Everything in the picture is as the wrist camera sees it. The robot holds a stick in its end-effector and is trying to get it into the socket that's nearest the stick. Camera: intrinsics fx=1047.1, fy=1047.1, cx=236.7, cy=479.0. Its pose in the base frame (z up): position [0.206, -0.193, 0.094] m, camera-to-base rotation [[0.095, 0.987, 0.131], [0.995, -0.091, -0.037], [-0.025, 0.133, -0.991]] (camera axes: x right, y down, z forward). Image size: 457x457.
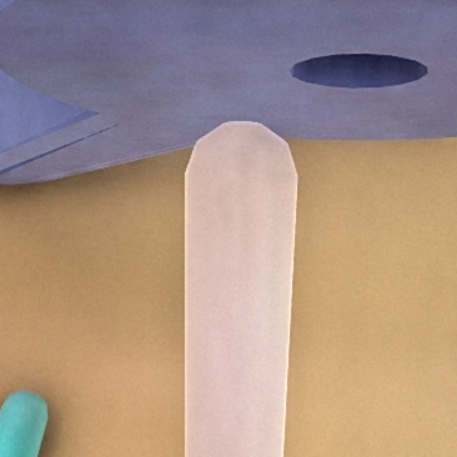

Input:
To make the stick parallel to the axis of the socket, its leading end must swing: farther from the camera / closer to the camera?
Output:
farther
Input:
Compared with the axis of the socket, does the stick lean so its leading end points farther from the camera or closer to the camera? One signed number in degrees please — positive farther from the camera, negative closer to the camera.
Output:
-22
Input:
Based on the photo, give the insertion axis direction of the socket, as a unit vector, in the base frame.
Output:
[-0.99, 0.12, 0.00]
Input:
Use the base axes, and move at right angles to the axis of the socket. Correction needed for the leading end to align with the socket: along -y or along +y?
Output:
+y
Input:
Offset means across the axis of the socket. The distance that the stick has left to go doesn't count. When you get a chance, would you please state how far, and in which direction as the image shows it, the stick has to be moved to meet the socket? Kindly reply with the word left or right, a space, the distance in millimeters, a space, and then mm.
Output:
right 7.9 mm
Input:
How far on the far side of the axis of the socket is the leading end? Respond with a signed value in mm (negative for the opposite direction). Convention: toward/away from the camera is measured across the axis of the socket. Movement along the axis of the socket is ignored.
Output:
-5.2
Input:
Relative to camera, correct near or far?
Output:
Far
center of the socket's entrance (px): [358, 71]
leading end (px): [242, 124]
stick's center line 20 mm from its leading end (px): [237, 396]
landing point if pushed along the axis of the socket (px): [243, 51]
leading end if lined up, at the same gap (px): [356, 140]
